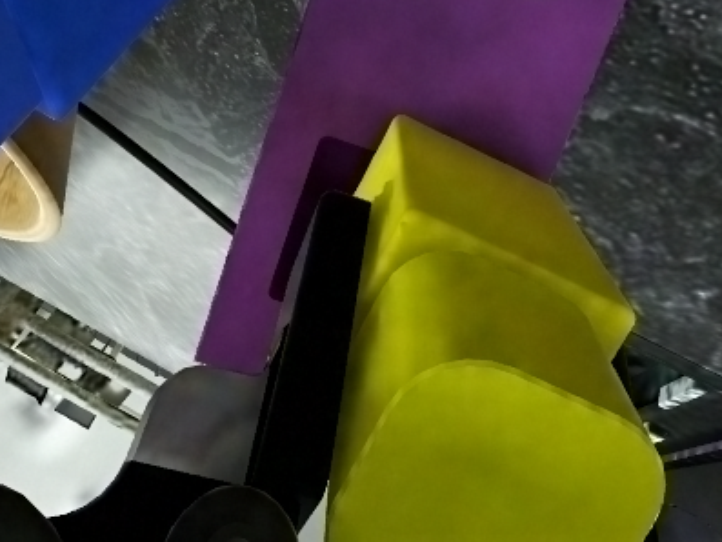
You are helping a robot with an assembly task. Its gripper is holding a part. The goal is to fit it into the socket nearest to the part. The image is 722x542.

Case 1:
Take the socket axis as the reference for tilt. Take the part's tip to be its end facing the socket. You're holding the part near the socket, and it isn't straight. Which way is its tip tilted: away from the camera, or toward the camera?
away
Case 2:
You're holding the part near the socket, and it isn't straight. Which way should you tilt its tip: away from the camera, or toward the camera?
toward
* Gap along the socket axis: 5 mm
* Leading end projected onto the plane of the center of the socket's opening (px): (435, 214)
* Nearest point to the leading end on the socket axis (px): (381, 260)
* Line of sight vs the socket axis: 30°
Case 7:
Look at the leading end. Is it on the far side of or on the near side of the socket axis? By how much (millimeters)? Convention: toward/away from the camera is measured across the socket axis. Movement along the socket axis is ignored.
6 mm to the near side
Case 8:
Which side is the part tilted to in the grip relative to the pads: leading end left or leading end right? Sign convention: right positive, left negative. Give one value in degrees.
1
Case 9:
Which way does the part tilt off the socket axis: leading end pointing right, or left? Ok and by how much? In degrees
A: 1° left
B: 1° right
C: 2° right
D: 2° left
D
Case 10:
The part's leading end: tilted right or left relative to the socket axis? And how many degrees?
2° left
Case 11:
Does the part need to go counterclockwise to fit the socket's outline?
Yes
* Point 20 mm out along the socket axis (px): (379, 313)
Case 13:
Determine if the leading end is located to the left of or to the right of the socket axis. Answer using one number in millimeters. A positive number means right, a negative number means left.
10
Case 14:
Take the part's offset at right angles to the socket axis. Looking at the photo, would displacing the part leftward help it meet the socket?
Yes
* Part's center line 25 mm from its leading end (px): (453, 310)
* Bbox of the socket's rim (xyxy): [265, 133, 503, 351]
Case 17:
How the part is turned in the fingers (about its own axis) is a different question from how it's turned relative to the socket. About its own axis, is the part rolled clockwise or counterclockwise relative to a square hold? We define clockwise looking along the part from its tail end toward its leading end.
Clockwise
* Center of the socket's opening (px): (382, 246)
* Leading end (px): (436, 227)
